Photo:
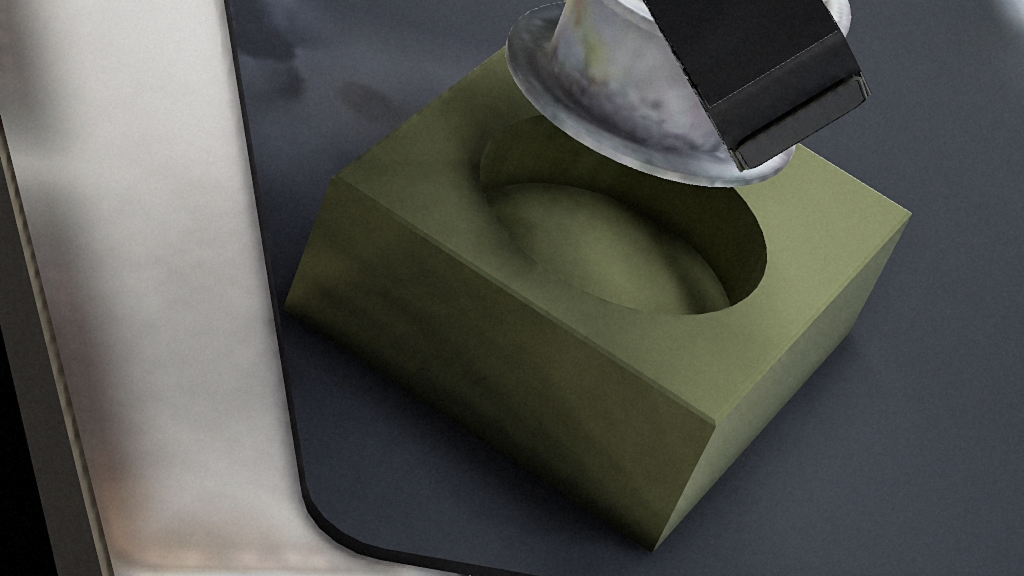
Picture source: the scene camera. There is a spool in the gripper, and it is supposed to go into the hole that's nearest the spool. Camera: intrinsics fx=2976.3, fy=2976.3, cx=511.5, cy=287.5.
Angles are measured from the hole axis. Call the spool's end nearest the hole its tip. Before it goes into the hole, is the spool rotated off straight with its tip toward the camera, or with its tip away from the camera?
It's rotated with its tip toward the camera.
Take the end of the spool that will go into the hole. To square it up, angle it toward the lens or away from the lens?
Away from the lens
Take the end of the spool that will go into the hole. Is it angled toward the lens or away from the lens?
Toward the lens
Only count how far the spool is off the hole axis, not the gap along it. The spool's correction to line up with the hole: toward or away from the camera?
Toward
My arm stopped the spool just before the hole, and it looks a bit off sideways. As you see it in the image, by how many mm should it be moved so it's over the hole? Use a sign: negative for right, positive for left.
-4 mm
